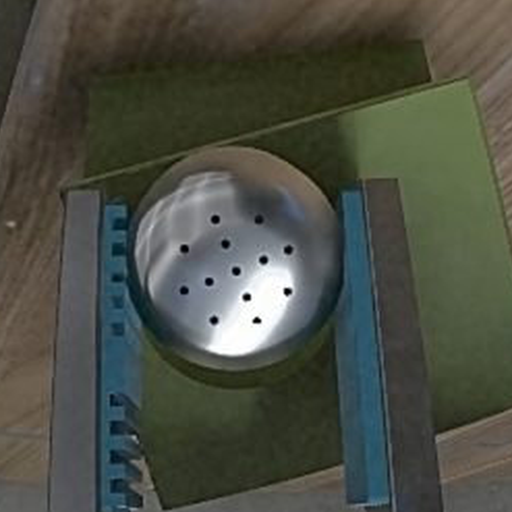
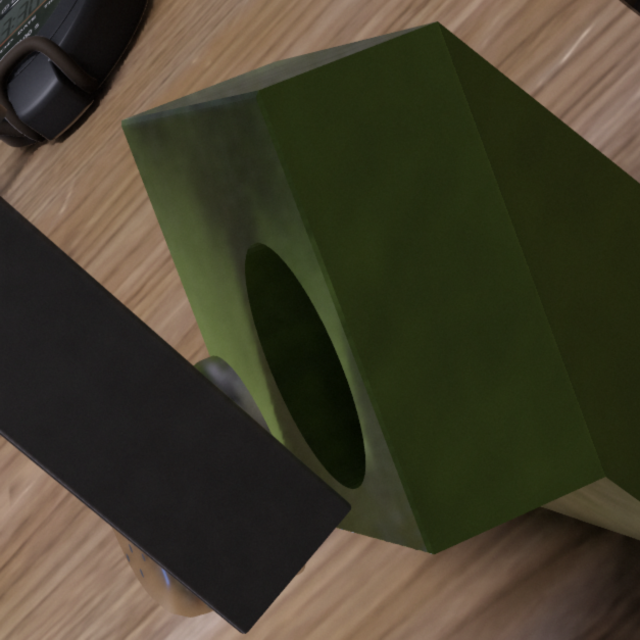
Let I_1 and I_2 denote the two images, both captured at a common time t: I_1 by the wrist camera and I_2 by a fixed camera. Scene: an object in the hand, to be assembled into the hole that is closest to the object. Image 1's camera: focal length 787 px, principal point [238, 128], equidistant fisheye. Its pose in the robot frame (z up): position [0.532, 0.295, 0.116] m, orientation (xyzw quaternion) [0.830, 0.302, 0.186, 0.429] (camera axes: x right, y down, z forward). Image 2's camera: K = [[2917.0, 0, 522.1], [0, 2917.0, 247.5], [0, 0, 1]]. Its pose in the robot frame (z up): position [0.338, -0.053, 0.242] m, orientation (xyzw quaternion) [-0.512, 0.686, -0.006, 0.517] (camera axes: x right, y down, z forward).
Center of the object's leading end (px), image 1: [232, 245]
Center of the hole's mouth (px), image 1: [237, 292]
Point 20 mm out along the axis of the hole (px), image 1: [240, 319]
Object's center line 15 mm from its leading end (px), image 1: [234, 262]
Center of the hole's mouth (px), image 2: [303, 366]
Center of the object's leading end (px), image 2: [255, 464]
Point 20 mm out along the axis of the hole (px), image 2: [177, 419]
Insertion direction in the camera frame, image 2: [0.87, -0.36, 0.33]
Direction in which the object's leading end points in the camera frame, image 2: [0.87, -0.35, 0.33]
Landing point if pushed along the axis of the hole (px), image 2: [326, 434]
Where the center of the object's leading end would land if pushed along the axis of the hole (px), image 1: [230, 235]

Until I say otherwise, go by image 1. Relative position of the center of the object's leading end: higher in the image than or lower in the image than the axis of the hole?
Higher

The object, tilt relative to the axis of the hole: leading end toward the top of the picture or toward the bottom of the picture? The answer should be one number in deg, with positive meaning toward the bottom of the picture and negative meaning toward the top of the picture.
-0.7

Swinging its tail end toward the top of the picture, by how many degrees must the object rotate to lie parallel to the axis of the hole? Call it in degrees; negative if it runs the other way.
0.7

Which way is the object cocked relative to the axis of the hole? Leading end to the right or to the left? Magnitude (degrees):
0.4° left

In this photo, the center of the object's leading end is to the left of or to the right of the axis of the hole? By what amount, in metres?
0.0012 m left

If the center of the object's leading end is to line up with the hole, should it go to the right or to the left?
Right
